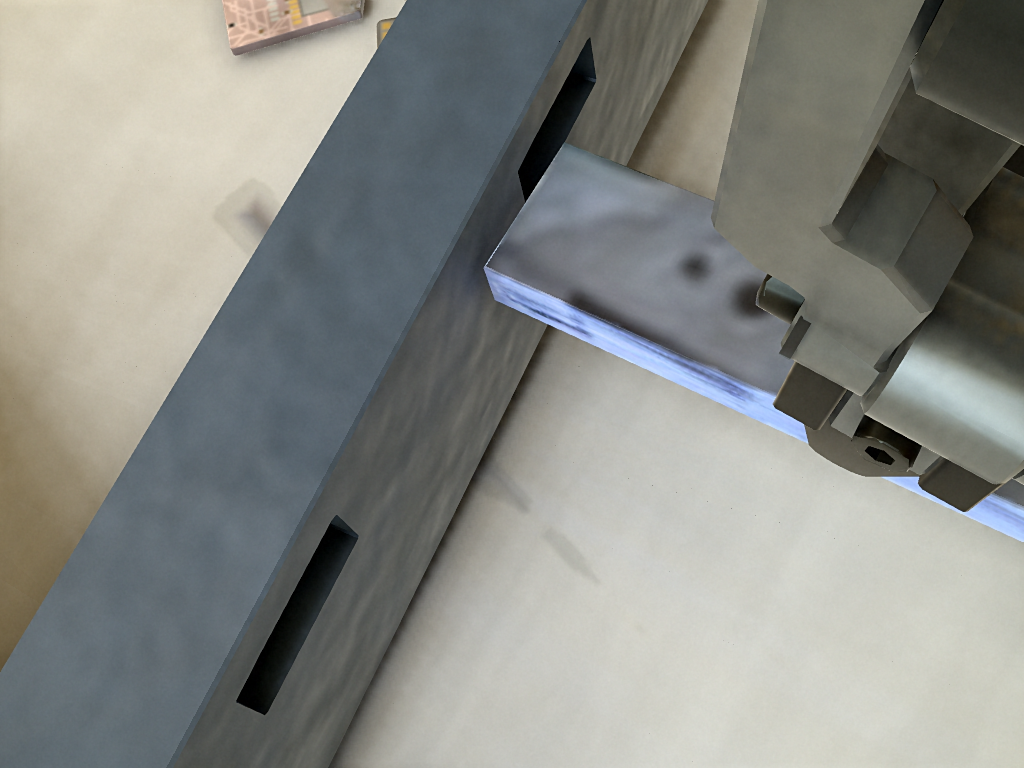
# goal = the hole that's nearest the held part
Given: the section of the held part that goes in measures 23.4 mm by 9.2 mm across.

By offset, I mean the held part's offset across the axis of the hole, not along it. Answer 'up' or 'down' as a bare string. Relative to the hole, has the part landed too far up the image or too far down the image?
down
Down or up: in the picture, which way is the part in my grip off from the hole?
down
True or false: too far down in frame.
True
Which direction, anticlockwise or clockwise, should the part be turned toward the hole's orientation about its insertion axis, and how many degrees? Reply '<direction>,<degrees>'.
anticlockwise,2
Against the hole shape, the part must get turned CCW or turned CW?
CCW
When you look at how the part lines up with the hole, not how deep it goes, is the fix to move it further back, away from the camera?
Yes
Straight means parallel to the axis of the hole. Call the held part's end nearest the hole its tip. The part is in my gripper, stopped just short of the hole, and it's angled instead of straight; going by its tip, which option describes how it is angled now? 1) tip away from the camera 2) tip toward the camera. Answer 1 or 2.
1
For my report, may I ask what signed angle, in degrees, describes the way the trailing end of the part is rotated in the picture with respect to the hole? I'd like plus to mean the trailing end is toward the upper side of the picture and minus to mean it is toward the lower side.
-3°
